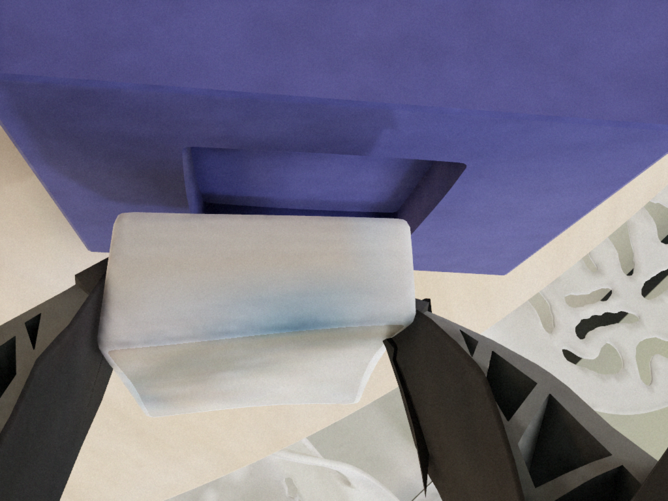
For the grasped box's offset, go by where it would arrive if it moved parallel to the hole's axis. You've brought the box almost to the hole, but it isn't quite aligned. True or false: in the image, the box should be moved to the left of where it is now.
False
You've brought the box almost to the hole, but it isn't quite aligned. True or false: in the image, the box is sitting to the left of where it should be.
True
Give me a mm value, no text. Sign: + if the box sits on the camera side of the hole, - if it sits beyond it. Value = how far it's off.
8.2
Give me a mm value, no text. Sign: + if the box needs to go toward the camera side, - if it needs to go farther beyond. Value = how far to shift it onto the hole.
-8.2
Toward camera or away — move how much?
8.2 mm away from the camera.
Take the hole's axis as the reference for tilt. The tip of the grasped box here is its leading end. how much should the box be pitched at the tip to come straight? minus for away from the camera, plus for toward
+9°
